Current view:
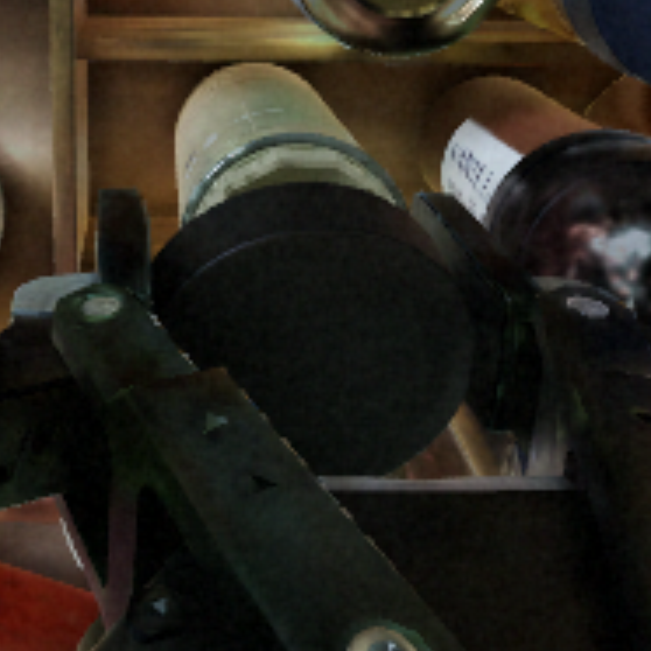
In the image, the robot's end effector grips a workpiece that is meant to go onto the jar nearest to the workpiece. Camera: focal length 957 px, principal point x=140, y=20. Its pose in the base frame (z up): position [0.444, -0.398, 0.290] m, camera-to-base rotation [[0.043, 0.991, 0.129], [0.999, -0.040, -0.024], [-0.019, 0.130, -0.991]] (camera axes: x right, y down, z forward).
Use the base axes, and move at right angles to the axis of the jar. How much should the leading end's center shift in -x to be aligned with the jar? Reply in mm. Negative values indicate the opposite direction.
-7

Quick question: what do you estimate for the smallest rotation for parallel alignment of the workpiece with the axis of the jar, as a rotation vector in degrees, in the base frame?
[4, -15, 0]

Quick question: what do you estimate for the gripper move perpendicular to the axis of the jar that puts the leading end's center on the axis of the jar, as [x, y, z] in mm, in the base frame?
[6.7, 7.3, 0.0]

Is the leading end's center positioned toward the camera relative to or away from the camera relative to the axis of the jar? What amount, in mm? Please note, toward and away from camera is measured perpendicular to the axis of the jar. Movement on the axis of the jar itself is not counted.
toward, 9 mm

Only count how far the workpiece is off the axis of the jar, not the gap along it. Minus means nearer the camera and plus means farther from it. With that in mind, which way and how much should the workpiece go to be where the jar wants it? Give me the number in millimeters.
+9 mm

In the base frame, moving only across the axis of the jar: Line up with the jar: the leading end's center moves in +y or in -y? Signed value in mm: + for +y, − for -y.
7

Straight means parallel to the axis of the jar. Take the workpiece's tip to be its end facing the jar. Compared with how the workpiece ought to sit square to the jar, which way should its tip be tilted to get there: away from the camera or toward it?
Away from the camera
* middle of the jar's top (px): x=303, y=265
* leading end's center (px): x=291, y=319
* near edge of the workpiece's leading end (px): x=244, y=190
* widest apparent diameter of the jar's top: 224 px
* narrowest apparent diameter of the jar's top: 210 px
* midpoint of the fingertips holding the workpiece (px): x=269, y=236
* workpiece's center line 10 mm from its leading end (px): x=305, y=364
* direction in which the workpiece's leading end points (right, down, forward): [-0.06, -0.37, 0.93]
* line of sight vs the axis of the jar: 23°
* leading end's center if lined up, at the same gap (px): x=339, y=358
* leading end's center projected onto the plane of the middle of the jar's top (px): x=264, y=234
